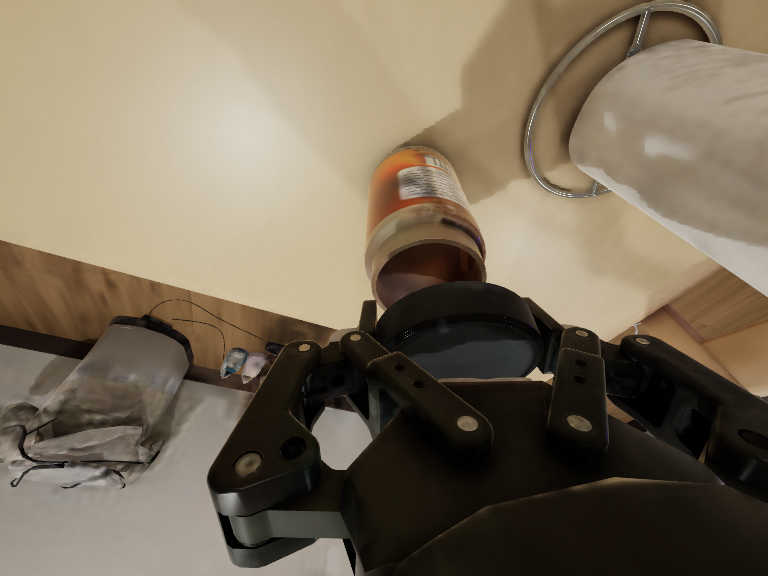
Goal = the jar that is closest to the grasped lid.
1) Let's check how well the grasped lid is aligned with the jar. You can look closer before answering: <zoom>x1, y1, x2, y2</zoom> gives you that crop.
<zoom>310, 140, 580, 410</zoom>
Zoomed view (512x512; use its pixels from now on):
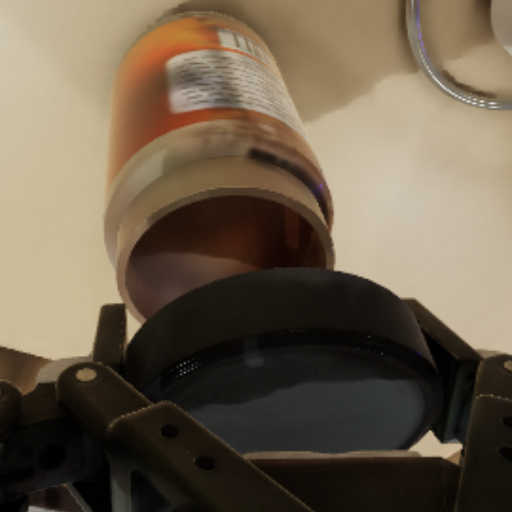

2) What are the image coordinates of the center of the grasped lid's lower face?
(266, 369)

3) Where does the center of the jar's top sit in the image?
(224, 277)

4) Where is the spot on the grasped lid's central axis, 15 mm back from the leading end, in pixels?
(277, 421)

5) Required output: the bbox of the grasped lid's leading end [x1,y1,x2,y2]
[121, 266, 418, 440]

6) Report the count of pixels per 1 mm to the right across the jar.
3.3

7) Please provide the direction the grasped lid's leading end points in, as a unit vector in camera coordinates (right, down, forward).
[-0.02, -0.72, 0.69]

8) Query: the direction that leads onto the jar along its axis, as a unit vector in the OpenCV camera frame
[-0.01, -0.69, 0.73]

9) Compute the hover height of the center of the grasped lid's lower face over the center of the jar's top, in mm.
37 mm

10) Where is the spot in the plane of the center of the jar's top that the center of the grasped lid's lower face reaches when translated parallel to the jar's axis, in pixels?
(246, 271)

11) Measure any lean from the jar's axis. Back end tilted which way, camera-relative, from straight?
Away from the camera.

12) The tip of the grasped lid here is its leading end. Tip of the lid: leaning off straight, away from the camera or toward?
Toward

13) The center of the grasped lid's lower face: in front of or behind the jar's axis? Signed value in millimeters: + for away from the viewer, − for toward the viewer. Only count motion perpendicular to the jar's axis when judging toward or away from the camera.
-1

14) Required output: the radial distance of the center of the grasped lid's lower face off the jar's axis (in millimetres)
7 mm
